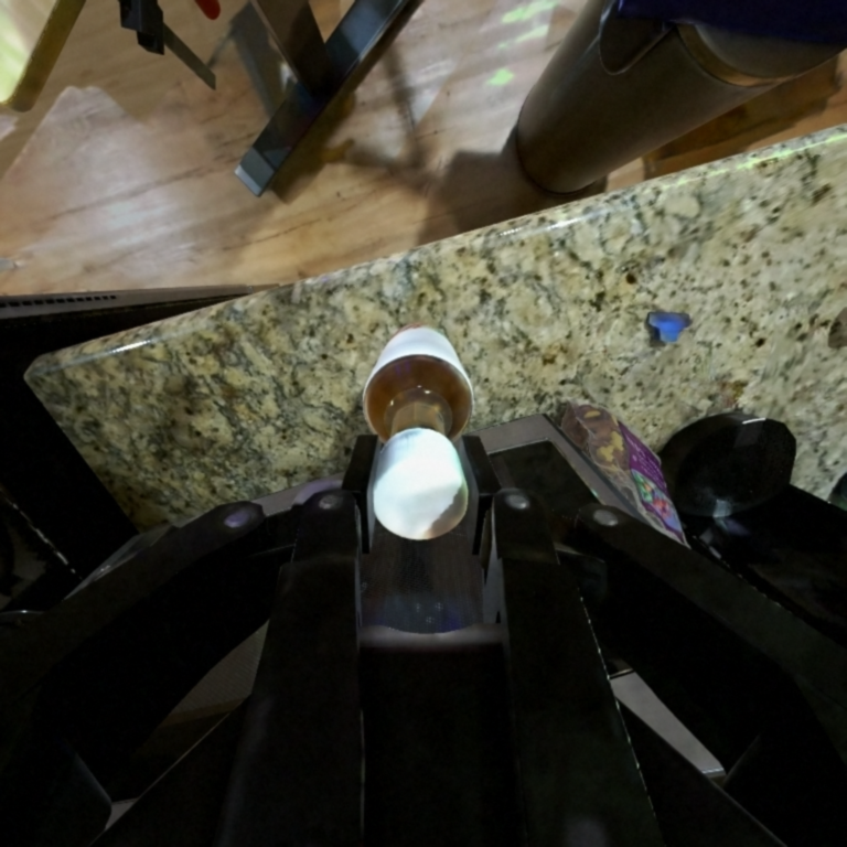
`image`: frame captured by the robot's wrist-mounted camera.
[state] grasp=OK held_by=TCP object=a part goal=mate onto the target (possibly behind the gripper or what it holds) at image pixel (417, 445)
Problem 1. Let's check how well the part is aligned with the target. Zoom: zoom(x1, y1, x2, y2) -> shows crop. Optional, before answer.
zoom(300, 380, 490, 570)
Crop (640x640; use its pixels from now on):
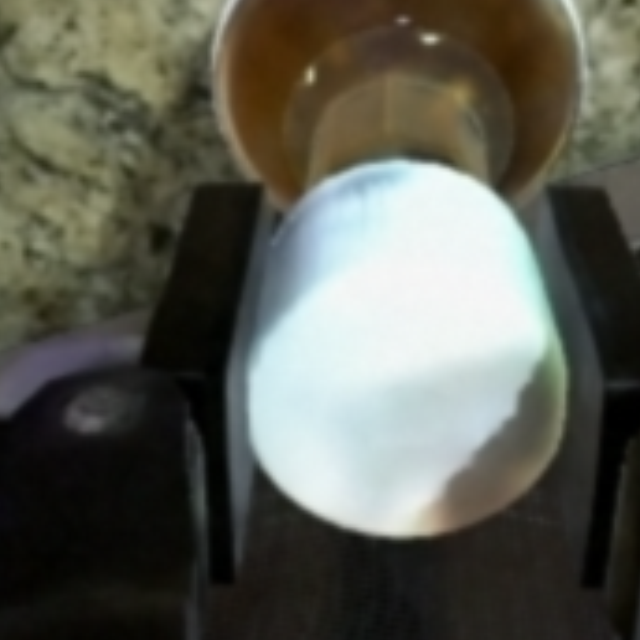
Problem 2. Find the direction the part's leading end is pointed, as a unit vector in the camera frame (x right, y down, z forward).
[-0.03, -0.39, 0.92]
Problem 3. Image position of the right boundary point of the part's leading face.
x=538, y=285
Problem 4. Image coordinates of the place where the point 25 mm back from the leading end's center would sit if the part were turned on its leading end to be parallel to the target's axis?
x=401, y=429
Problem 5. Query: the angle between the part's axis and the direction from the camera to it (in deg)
30°
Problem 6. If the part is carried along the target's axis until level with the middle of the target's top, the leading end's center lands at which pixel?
x=399, y=197
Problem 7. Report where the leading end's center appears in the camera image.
x=400, y=287
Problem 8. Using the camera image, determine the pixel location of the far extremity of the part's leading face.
x=400, y=402
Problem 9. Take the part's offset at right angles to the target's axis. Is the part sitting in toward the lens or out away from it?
in
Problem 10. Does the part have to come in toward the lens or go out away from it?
out
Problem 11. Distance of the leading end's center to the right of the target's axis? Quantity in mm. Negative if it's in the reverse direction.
0.4
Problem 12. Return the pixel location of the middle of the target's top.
x=396, y=219
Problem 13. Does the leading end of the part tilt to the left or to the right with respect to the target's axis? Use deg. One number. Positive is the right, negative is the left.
-1
